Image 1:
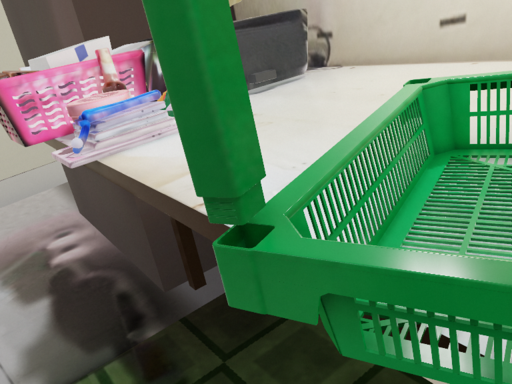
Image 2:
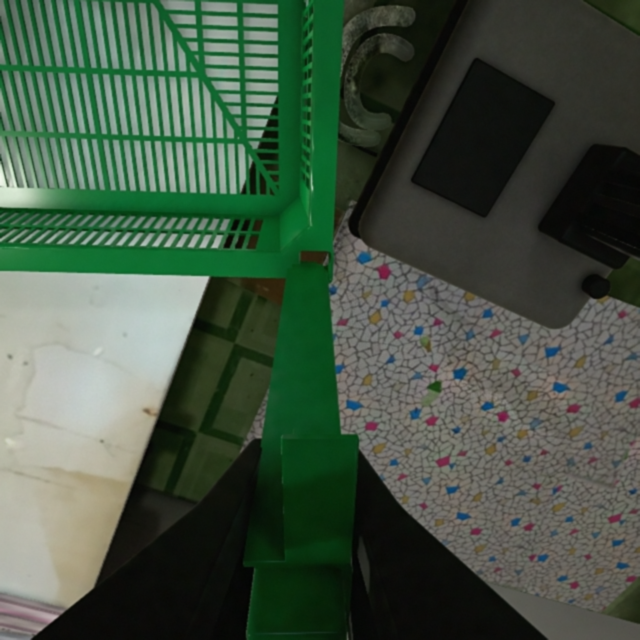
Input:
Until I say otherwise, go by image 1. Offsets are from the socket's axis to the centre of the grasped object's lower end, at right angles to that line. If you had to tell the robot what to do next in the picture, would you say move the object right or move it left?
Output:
I'd say move it right.
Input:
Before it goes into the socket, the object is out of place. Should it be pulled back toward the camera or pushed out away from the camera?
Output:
Pulled back
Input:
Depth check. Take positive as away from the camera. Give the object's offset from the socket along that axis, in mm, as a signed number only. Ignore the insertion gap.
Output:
+5.4
